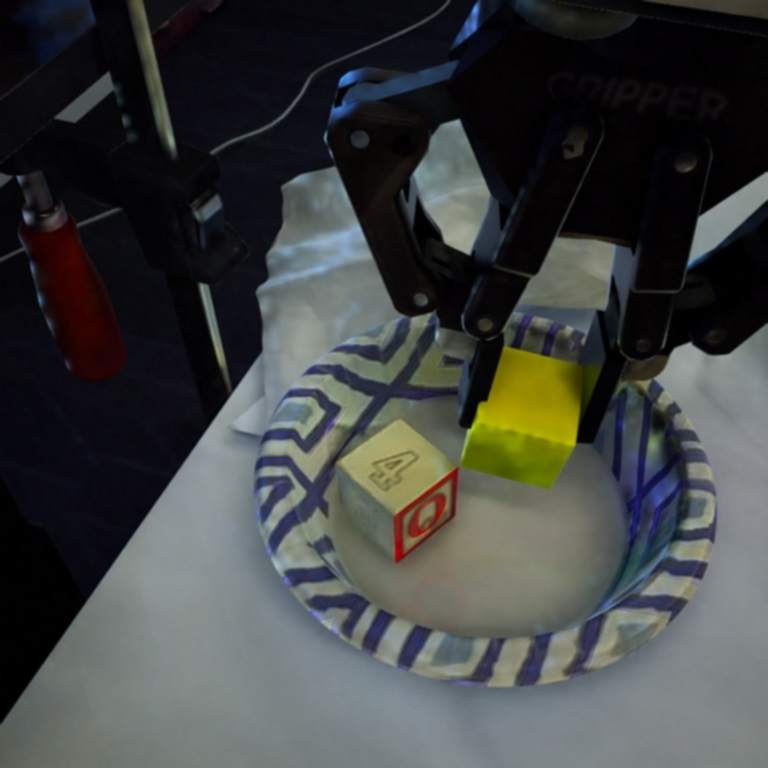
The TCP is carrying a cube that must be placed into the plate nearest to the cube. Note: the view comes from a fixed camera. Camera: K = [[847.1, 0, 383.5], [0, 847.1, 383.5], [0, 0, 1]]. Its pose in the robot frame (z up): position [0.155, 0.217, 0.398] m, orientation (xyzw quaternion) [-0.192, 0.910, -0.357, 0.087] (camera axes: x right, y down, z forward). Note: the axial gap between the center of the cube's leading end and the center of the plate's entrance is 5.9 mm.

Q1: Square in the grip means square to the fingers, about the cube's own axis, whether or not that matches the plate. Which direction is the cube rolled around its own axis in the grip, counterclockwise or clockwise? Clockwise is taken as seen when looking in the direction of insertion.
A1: clockwise

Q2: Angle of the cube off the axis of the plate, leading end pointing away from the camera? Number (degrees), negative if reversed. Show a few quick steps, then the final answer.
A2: Leading end at (511, 440)
20 mm back along its center line: (525, 408)
If it were straight, that would be at (517, 399)
The difference has a component of 6.9 px closer to the camera
At about 2.38 px/mm, that's 6.9 / 2.38 = 2.9 mm
Its rear end leans asin(2.9 / 20) = 8° that way, so its leading end points farther from the camera
Answer: 8

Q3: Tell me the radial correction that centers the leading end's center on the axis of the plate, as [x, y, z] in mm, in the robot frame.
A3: [7.8, 6.7, 0.0]

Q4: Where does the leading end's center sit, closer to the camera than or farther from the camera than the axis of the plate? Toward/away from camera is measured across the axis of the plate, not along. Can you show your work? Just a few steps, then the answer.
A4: Leading end at (511, 440), plate at (481, 458)
Gap along the axis ≈ 5.9 mm
Pushed straight in, it lands at (510, 451)
Its miss has a component of 11.0 px farther from the camera
Scale that way ≈ 2.35 px/mm
Offset = 11.0 / 2.35 = 4.7 mm
Answer: farther

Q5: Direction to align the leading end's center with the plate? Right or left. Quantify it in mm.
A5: left, 9.2 mm

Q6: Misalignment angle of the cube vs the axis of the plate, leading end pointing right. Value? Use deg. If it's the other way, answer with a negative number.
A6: -8

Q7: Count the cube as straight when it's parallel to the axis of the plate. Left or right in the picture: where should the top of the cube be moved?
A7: Left

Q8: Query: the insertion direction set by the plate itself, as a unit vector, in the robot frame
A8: [0.00, 0.00, -1.00]

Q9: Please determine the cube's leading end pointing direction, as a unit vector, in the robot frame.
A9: [0.17, -0.11, -0.98]
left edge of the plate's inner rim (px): (295, 434)
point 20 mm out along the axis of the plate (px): (485, 419)
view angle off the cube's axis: 32 deg
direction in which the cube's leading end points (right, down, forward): [-0.09, 0.55, 0.83]
